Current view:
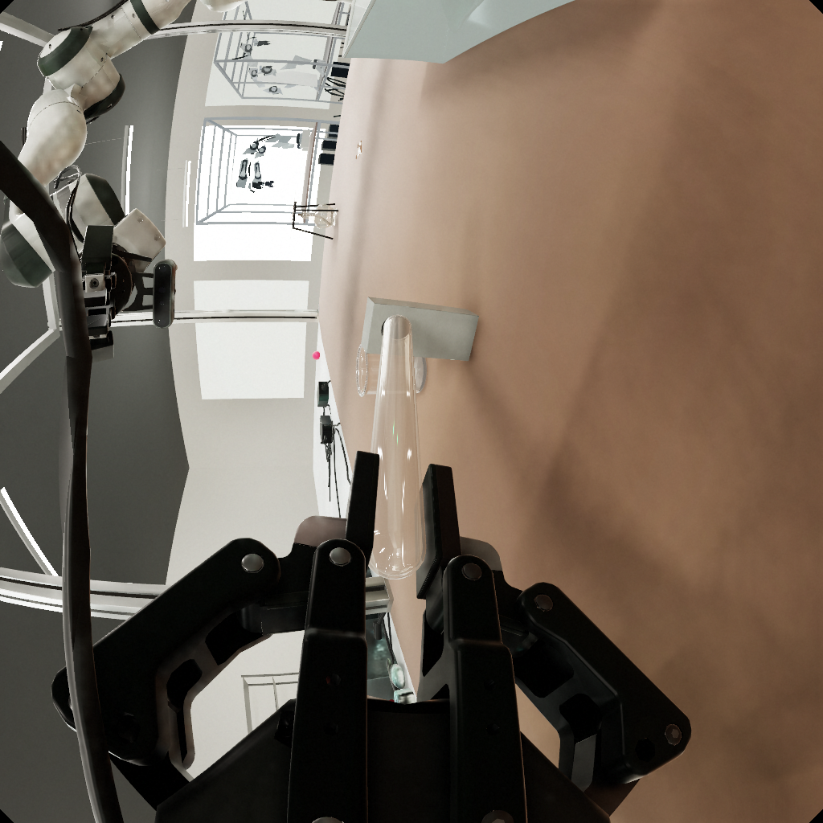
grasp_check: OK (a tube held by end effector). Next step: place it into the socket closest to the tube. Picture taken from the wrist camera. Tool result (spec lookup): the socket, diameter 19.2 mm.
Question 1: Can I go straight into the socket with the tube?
Not yet. Tilt the tube's rear end 15° right and 4° toward the top of the picture, pivoting on its leading end. Shift the tube 0.6 mm left and 2.0 mm toward the bottom of the picture. Then guide it straight in.
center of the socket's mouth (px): x=395, y=329
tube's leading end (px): x=397, y=327
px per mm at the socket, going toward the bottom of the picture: 1.5
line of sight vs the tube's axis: 20°
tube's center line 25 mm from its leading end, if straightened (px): x=408, y=339
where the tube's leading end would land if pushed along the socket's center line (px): x=396, y=326
